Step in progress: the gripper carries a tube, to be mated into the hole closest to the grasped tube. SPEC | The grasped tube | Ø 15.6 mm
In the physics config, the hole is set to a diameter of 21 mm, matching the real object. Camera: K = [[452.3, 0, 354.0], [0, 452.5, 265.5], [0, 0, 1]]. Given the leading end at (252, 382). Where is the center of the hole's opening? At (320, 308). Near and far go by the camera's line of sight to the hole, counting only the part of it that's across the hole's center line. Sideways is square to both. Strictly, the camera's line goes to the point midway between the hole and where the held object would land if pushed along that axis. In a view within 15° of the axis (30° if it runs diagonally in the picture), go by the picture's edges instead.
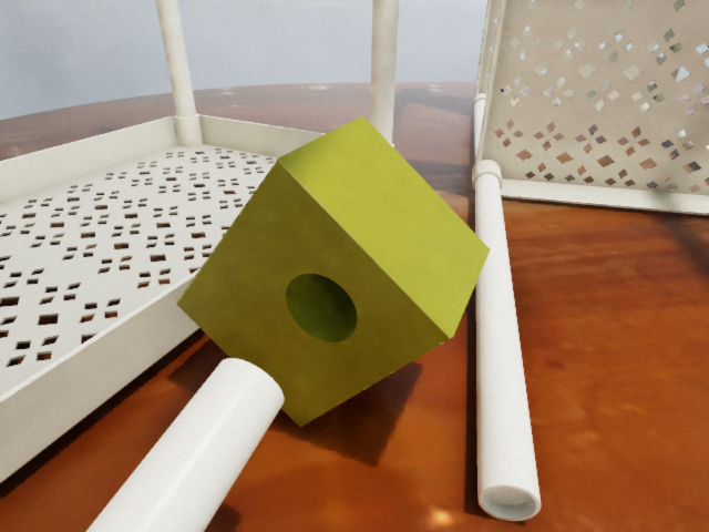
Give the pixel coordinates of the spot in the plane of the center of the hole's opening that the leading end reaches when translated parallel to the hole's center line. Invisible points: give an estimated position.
(319, 308)

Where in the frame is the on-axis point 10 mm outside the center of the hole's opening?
(300, 331)

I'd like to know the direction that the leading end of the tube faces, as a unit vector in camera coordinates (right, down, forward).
[0.40, -0.61, 0.68]

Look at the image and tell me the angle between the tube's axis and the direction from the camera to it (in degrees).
66.0°

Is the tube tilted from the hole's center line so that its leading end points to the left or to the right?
left

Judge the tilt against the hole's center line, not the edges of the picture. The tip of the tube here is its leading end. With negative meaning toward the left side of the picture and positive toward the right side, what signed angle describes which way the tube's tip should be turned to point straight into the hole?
+6.4°

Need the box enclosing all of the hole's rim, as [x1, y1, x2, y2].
[285, 273, 357, 342]

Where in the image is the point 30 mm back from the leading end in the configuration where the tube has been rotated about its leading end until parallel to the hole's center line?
(139, 509)

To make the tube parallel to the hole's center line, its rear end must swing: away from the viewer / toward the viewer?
toward

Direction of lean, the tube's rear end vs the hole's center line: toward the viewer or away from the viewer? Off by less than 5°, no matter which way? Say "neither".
away

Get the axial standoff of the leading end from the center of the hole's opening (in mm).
29 mm

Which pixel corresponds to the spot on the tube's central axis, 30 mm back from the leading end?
(150, 526)

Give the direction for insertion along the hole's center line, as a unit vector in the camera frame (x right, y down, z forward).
[0.42, -0.46, 0.78]

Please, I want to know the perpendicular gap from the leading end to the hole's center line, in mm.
0 mm
